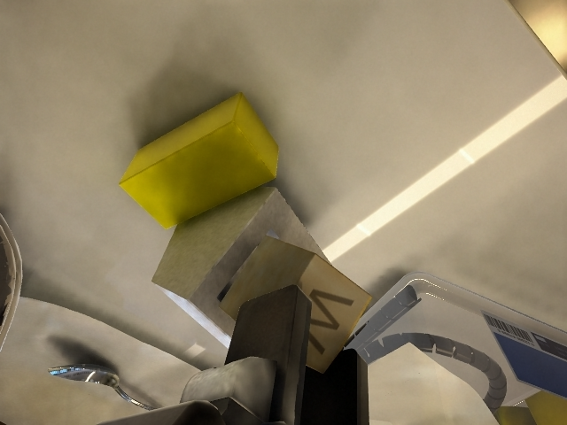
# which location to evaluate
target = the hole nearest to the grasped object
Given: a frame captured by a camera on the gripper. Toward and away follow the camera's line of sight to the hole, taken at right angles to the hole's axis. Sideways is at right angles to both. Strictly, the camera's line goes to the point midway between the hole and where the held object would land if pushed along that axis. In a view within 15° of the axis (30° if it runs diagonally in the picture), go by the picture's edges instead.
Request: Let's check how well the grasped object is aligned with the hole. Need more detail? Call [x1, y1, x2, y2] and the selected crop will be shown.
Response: [110, 125, 410, 425]
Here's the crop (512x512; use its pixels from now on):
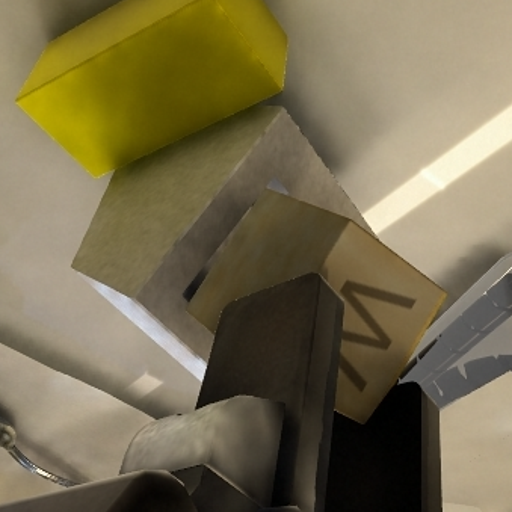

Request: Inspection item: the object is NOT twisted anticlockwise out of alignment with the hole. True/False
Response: False

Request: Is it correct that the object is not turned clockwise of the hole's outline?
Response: Yes

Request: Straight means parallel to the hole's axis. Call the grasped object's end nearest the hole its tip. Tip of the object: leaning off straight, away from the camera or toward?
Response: Away

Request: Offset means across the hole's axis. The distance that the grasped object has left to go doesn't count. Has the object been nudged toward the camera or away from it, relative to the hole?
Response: Toward it

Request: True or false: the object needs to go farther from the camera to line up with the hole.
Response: True

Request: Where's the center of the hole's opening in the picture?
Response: [271, 278]

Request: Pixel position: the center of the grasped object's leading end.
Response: [275, 279]

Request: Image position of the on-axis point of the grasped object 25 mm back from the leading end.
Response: [344, 323]

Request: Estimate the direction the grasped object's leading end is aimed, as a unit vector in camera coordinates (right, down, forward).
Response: [-0.53, -0.17, 0.83]

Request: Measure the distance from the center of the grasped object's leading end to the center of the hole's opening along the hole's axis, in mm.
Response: 13.2 mm

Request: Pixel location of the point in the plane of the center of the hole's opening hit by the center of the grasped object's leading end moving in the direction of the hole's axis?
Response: [238, 265]

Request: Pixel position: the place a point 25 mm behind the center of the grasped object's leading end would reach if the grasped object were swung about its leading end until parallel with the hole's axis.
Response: [362, 309]
